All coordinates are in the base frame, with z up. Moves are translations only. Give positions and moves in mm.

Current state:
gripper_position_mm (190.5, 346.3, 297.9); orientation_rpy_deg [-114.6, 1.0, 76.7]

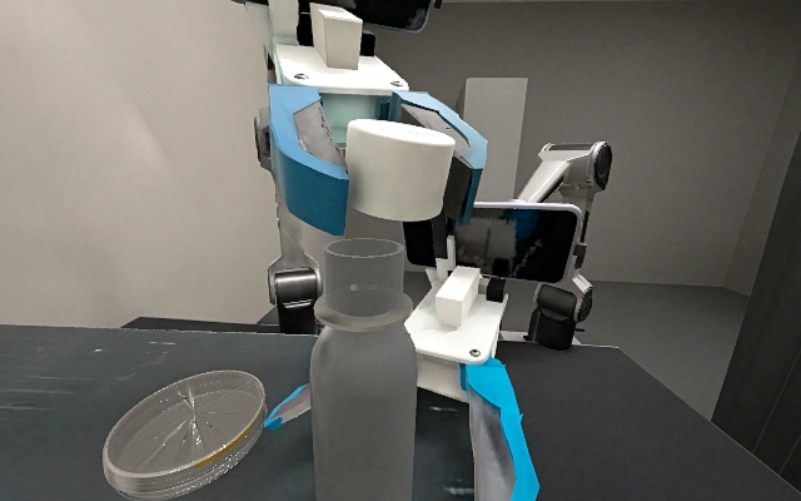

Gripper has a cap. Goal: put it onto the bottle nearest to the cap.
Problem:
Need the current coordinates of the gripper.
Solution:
(190.5, 346.3, 297.9)
